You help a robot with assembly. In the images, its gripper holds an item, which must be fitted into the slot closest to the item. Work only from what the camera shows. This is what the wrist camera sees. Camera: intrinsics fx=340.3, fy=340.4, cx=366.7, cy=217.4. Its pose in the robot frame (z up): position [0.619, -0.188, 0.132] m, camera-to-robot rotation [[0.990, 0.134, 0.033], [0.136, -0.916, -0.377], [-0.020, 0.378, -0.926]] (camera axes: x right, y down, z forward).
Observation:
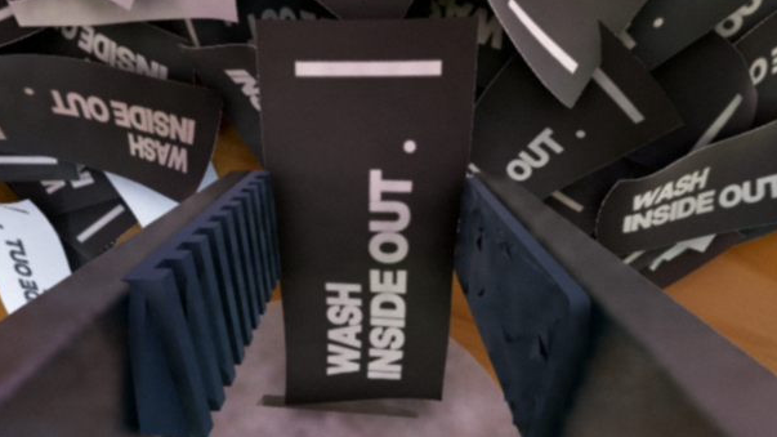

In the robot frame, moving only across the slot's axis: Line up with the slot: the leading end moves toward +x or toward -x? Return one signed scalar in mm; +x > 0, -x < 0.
-6

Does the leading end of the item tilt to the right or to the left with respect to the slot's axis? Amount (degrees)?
8° right

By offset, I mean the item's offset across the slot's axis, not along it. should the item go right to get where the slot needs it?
no

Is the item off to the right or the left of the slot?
It's off to the right.

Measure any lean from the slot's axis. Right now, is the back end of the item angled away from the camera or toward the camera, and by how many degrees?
Away from the camera, 4 degrees

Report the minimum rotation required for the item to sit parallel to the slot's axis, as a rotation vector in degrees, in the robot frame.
[4, 0, -8]

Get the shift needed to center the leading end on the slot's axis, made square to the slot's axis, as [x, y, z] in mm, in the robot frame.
[-6.1, 0.0, 0.4]

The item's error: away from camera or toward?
Away from the camera.

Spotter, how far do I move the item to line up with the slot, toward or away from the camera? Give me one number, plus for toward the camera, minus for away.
+1 mm

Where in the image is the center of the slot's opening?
(339, 405)

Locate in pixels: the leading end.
(363, 402)

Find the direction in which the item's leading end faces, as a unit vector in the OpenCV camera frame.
[0.00, 0.95, 0.31]

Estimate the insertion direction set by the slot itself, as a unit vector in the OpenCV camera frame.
[-0.14, 0.92, 0.38]

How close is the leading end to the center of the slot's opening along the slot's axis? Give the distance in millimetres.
2 mm

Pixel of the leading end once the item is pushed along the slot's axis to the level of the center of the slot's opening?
(362, 407)
